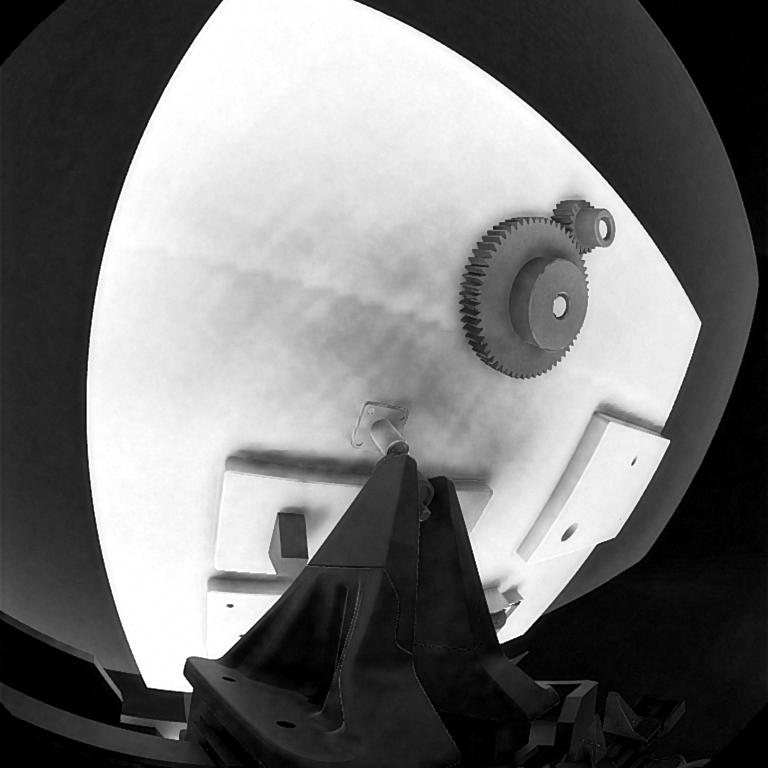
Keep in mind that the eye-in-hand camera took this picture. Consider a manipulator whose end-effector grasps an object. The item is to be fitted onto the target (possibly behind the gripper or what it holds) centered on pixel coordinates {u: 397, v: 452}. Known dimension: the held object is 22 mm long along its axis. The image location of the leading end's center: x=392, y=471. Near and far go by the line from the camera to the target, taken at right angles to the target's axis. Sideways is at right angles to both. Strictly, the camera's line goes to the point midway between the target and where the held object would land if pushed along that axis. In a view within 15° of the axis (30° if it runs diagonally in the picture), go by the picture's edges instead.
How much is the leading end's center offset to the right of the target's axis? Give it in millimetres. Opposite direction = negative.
-4.9
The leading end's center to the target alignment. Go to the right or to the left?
Right
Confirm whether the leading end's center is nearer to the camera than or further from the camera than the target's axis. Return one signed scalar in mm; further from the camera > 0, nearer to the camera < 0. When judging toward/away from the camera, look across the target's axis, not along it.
+2.5
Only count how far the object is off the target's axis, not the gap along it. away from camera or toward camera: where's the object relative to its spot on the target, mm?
away from camera, 2.5 mm
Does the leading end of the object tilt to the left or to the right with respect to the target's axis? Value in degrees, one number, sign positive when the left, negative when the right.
0
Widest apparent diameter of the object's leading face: 47 px
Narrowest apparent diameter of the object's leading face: 34 px
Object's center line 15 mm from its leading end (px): x=413, y=500
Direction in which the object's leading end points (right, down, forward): [-0.36, -0.35, 0.86]
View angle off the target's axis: 41°
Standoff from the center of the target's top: 3.1 mm
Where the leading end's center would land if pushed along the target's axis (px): x=389, y=465
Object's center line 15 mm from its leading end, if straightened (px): x=413, y=500
